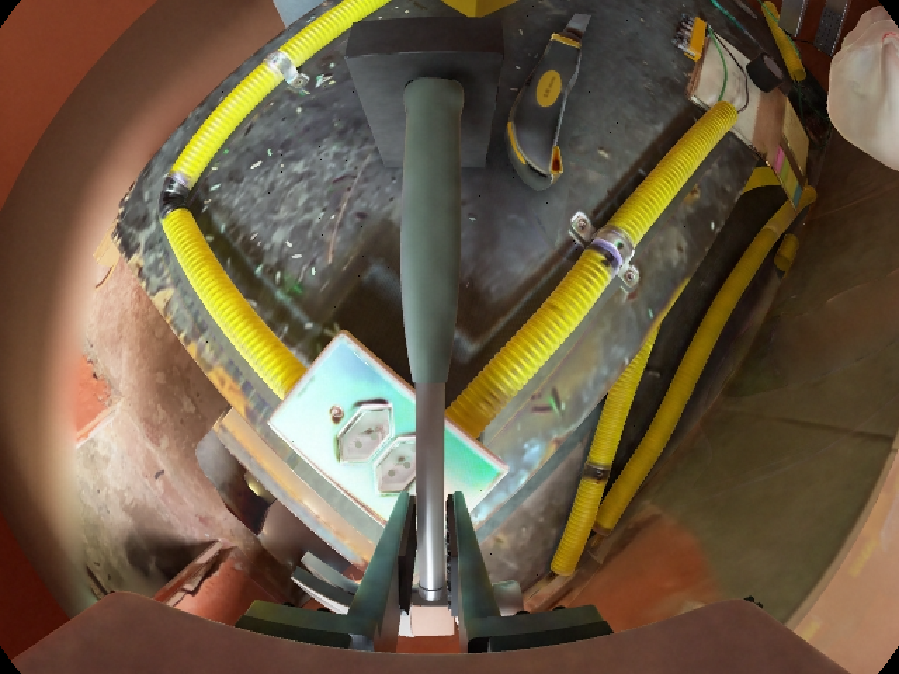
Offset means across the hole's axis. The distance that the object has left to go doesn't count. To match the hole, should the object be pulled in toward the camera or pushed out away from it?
Pushed out
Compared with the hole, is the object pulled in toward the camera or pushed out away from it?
Pulled in
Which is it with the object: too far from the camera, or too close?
Too close to the camera, 15.5 mm.
